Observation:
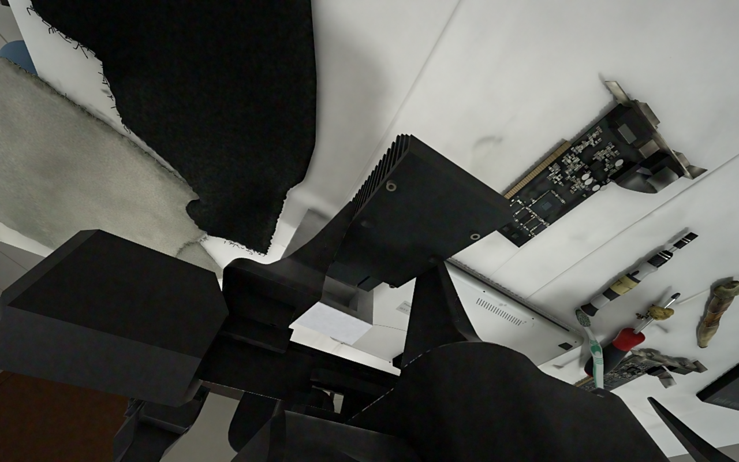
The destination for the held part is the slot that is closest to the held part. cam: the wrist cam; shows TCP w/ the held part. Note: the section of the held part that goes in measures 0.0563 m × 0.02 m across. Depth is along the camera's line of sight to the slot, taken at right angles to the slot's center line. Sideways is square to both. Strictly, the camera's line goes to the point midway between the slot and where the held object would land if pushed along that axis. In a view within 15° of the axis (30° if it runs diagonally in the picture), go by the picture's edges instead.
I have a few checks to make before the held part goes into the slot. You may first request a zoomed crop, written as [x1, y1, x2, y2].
[210, 100, 460, 350]
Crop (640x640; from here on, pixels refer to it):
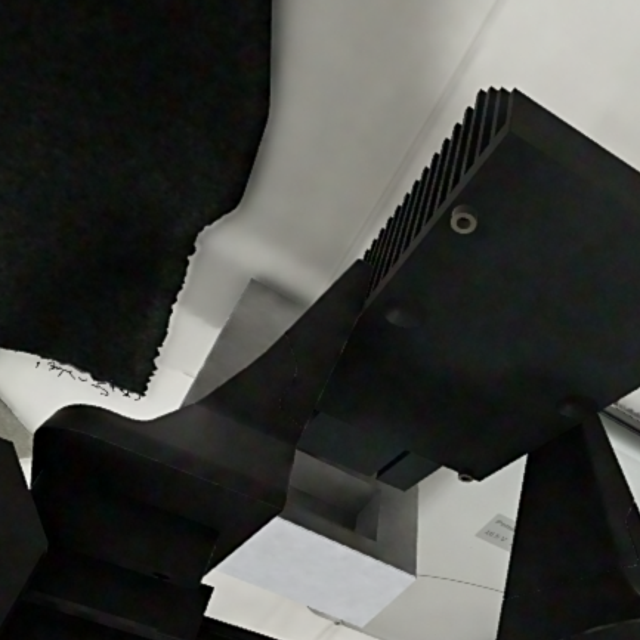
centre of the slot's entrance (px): (303, 480)
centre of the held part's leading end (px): (339, 435)
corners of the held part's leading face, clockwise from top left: (274, 379), (414, 442), (404, 491), (254, 428)
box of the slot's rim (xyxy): [210, 418, 381, 542]
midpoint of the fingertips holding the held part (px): (456, 326)
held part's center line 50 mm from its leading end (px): (409, 368)
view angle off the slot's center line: 45°
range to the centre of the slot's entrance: 20.7 cm
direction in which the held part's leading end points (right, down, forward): [-0.48, 0.51, 0.71]
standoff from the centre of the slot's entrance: 11 mm
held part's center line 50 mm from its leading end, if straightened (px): (420, 336)
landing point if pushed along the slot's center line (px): (324, 454)
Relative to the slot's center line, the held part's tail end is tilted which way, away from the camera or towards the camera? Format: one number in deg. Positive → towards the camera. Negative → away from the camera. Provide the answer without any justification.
17
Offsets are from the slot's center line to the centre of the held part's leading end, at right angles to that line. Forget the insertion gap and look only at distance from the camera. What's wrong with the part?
Too far from the camera.
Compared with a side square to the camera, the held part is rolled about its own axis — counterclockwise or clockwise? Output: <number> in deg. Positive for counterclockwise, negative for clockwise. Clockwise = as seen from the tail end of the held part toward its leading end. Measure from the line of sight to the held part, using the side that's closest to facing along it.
26
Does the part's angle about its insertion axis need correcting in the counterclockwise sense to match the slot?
No.
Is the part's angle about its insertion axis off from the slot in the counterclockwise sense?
Yes.
